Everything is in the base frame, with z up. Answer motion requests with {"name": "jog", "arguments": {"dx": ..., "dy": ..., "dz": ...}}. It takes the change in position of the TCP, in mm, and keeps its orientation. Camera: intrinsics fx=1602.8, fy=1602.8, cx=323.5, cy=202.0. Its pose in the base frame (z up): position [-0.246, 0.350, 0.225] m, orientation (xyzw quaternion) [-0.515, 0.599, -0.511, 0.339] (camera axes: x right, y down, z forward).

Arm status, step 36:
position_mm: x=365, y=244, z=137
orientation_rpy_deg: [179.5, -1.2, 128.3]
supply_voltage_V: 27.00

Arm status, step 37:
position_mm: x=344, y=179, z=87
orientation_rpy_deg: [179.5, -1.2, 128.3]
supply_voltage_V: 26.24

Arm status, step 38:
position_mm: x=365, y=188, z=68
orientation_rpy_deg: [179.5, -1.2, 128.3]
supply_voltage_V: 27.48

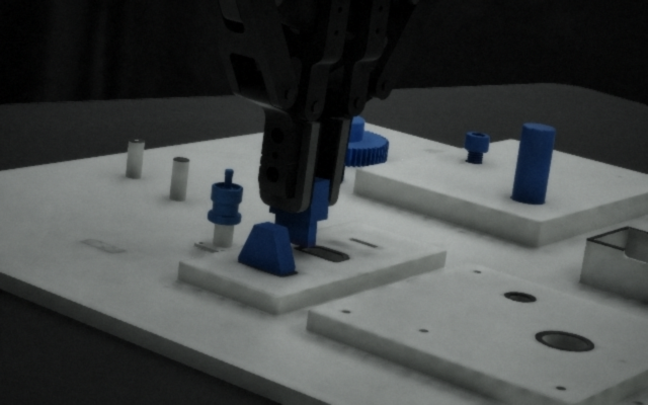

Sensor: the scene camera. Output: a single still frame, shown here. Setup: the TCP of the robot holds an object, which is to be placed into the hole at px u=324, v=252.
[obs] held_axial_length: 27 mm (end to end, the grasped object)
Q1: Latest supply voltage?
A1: 27.48 V
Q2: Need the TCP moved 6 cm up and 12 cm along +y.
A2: {"name": "jog", "arguments": {"dx": 0, "dy": 120, "dz": 60}}
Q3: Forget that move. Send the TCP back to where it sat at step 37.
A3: {"name": "jog", "arguments": {"dx": -21, "dy": -9, "dz": 19}}
